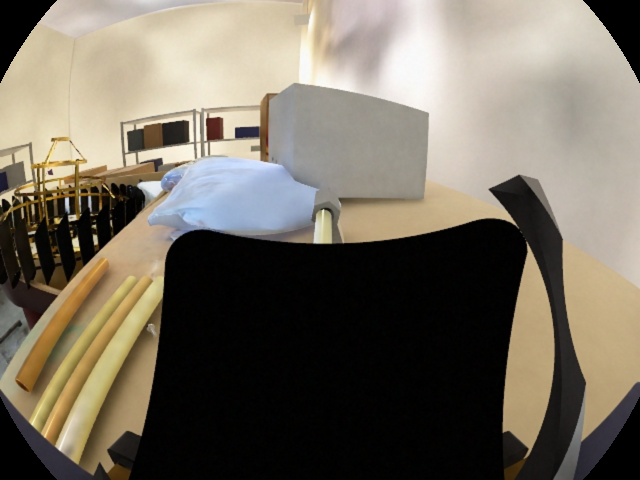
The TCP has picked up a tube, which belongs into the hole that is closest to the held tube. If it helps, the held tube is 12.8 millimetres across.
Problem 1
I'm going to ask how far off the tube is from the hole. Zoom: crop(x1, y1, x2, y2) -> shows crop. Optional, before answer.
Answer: crop(300, 180, 400, 280)
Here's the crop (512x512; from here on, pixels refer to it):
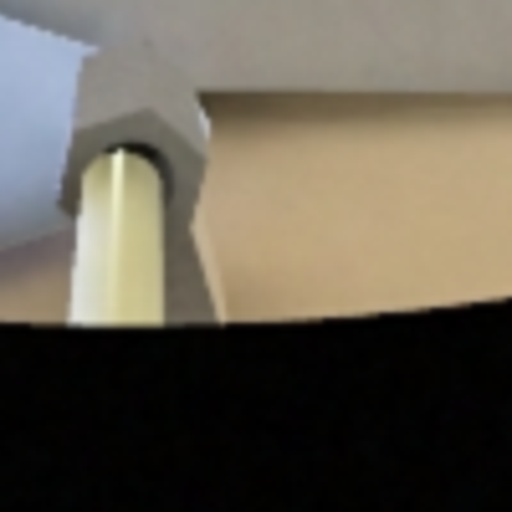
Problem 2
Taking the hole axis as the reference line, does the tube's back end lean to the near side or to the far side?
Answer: Far side
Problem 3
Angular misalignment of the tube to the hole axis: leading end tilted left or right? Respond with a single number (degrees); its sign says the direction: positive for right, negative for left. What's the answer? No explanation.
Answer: +1
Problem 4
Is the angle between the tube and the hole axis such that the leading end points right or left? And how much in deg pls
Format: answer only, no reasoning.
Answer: 1° right
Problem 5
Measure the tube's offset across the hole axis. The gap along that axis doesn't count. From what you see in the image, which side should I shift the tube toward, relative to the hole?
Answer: The right
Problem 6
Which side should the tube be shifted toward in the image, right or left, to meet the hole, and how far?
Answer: Right, 1.6 mm
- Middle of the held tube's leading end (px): (121, 187)
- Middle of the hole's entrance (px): (131, 183)
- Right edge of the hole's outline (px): (175, 183)
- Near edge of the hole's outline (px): (132, 141)
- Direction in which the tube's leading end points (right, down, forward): [0.03, -0.55, 0.83]
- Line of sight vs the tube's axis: 28°
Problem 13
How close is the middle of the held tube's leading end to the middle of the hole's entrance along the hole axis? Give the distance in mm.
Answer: Hard to tell at this size: probably 0 to 19 mm. A closer look would settle it.
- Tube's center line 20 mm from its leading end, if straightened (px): (121, 231)
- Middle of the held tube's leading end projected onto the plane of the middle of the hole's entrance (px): (121, 183)
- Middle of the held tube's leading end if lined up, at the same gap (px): (131, 187)
